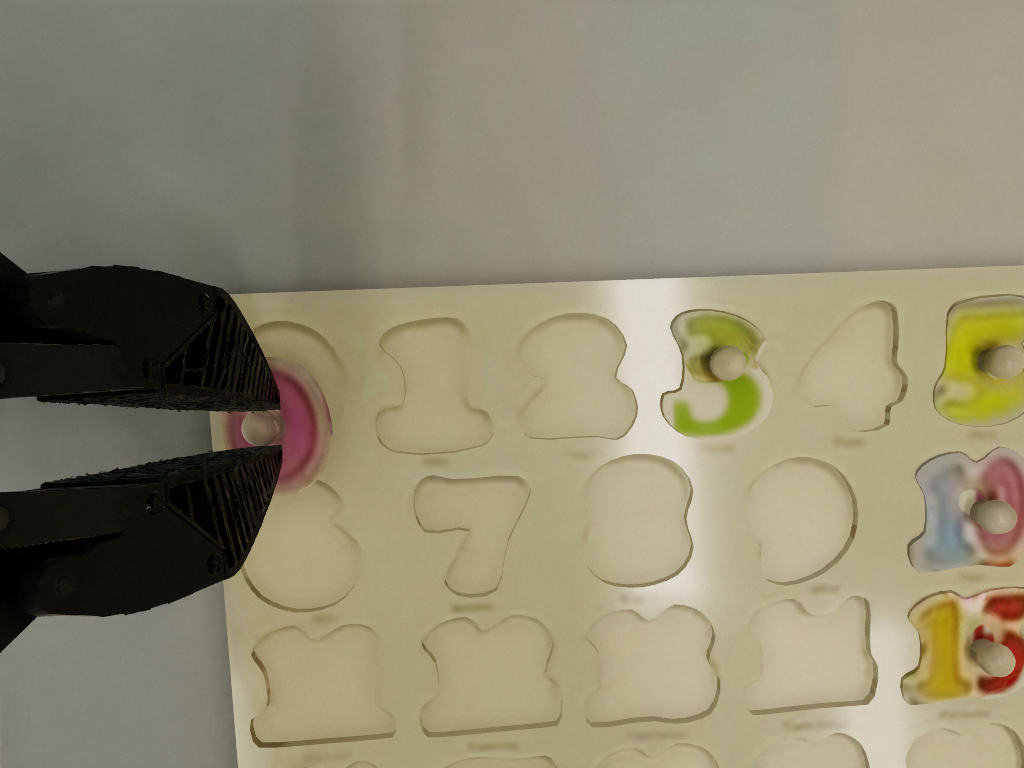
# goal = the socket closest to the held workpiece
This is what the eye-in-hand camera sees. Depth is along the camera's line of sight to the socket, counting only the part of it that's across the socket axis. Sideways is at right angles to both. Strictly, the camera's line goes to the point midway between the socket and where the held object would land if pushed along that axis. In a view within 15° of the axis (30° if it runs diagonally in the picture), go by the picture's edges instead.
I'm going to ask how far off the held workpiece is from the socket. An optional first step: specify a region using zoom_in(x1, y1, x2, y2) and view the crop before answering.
zoom_in(100, 250, 420, 570)
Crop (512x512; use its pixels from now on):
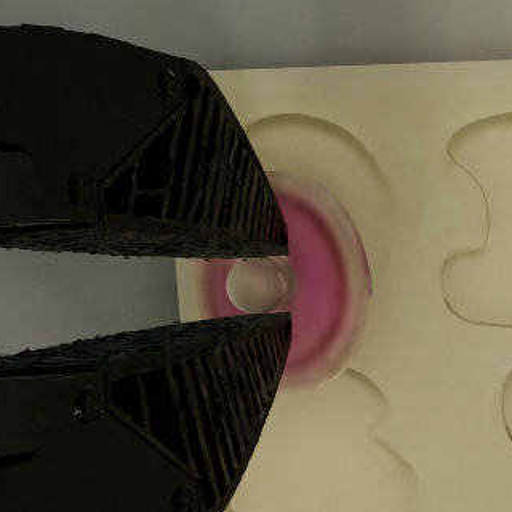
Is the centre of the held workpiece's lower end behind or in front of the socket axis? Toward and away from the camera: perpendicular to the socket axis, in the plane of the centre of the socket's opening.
behind
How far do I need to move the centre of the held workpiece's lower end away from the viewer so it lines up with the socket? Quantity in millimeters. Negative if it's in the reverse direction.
-4.5
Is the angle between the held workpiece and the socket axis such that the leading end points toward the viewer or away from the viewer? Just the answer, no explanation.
toward
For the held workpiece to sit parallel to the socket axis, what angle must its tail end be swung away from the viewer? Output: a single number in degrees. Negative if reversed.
-18.0
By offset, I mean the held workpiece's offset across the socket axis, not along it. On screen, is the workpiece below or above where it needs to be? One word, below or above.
below
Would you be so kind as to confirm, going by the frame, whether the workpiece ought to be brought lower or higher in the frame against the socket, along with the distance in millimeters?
Higher, 10.2 mm
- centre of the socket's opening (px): (296, 223)
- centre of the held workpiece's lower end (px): (283, 281)
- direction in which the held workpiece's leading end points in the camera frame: [0.28, -0.10, 0.95]
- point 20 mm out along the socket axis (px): (263, 232)
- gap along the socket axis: 7.7 mm
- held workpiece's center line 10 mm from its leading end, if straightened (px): (266, 289)
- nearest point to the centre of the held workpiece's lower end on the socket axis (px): (284, 226)
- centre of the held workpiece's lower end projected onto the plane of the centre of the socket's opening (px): (295, 276)
